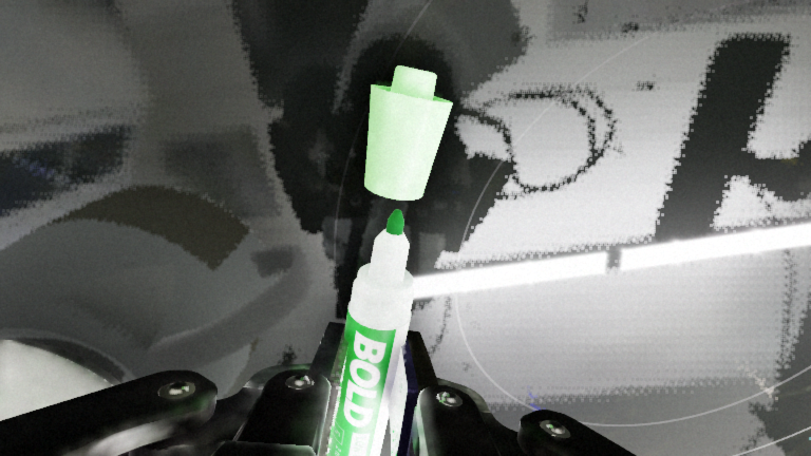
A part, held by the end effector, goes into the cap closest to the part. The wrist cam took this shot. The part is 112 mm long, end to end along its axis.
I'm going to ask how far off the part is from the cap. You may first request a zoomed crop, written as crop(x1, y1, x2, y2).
crop(320, 130, 490, 300)
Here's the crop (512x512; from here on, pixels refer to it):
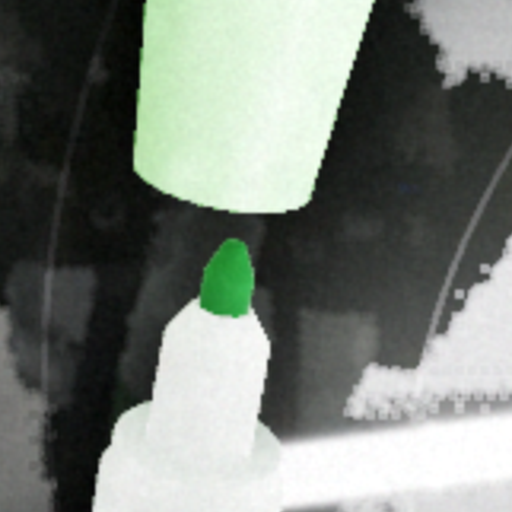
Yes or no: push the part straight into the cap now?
No. Swing the part's back end 4° away from the viewer, pivoting on its leading end. Shift the part 2.1 mm to the left and 3.8 mm away from the viewer. Then slide it straight in.
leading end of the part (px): (235,241)
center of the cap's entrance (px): (222,177)
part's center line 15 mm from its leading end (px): (206,399)
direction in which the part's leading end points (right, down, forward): [0.18, -0.91, -0.36]
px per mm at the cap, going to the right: 11.8
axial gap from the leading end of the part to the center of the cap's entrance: 3.9 mm
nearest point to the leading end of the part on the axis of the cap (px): (214,219)
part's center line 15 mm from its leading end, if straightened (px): (204,393)
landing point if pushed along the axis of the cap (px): (244,197)
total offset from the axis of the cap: 4.4 mm
